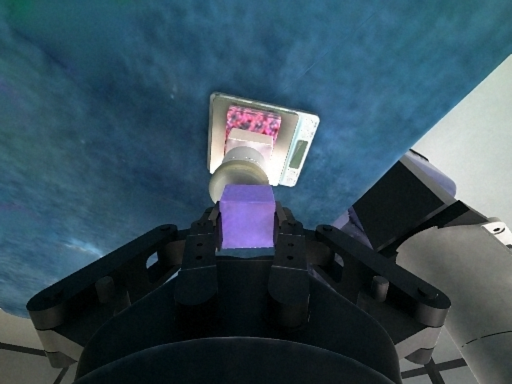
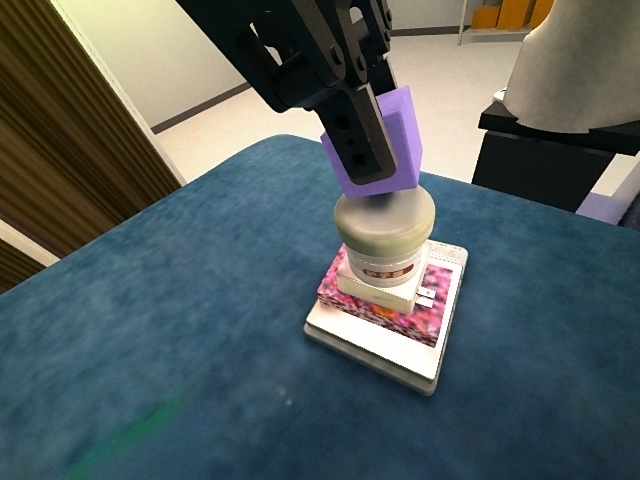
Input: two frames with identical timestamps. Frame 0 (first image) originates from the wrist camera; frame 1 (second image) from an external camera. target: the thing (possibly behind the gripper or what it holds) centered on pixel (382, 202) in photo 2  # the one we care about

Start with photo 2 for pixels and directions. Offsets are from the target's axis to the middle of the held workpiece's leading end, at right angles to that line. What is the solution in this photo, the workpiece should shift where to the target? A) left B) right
A
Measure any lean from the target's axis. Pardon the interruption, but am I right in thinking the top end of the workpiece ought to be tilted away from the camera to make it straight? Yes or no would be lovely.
No
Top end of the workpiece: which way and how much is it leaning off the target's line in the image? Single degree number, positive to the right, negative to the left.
-14°
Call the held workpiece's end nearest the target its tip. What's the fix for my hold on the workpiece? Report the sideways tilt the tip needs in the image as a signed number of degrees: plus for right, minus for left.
-14°
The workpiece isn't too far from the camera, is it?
Yes, it is.
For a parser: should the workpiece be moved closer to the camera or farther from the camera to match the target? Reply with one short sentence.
It should be moved closer to the camera.
